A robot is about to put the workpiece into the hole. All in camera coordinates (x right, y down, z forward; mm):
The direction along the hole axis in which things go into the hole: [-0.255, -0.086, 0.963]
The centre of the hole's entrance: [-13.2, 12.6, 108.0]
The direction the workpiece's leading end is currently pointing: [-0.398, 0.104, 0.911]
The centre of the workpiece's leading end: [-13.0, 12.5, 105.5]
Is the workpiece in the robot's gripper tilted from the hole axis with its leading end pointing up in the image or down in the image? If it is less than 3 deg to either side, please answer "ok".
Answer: down
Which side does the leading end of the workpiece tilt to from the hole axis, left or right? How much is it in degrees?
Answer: 9 deg left
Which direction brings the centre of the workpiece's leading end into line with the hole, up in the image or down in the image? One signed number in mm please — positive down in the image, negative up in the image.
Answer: 0.3
